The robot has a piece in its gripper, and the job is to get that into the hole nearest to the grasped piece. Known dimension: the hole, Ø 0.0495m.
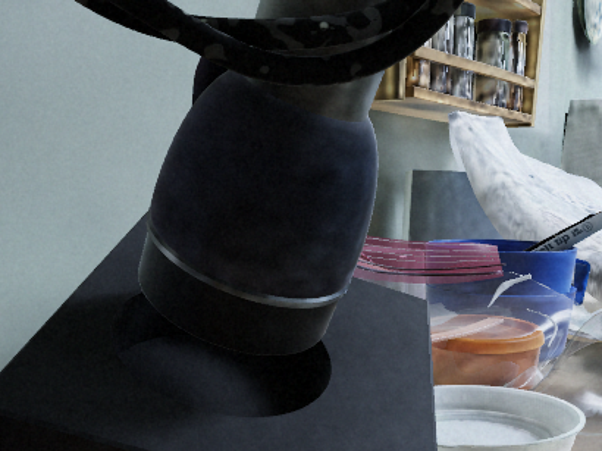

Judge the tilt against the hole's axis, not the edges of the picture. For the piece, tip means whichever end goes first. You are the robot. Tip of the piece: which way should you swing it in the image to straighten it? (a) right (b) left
a

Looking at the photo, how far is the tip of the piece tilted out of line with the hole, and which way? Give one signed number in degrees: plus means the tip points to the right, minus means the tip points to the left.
-4°

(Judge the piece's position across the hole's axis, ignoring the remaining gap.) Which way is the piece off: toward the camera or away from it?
Away from the camera, 3.1 mm.

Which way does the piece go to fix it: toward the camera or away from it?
Toward the camera, 3.1 mm.

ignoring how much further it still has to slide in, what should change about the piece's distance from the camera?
make it closer
